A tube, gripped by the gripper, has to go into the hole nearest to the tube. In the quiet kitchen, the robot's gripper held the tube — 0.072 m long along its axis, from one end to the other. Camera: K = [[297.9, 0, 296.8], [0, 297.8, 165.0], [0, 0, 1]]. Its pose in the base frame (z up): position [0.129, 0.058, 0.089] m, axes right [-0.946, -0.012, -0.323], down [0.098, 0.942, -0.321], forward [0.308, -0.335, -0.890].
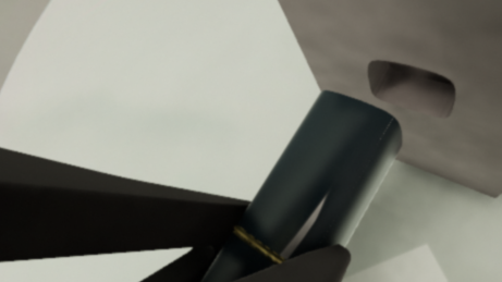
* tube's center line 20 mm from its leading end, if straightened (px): [322, 190]
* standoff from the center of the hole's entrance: 13 mm
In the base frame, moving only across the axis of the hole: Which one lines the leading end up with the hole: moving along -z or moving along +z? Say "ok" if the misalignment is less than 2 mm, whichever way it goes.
-z
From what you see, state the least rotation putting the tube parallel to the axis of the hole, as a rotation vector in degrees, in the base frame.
[-1, 1, 2]
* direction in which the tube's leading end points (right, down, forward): [0.52, -0.84, 0.14]
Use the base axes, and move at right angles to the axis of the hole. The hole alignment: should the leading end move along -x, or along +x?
-x
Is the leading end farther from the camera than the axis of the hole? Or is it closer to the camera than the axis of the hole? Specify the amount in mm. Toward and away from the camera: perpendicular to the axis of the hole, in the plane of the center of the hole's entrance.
2 mm closer
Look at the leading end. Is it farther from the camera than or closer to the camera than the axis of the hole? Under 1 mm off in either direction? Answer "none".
closer
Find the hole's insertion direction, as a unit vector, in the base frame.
[-0.50, -0.87, 0.00]
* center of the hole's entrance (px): [408, 89]
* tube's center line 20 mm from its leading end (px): [318, 189]
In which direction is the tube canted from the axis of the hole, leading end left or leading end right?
right
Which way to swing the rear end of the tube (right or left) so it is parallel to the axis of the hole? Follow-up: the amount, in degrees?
2 degrees right
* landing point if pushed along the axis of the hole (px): [385, 73]
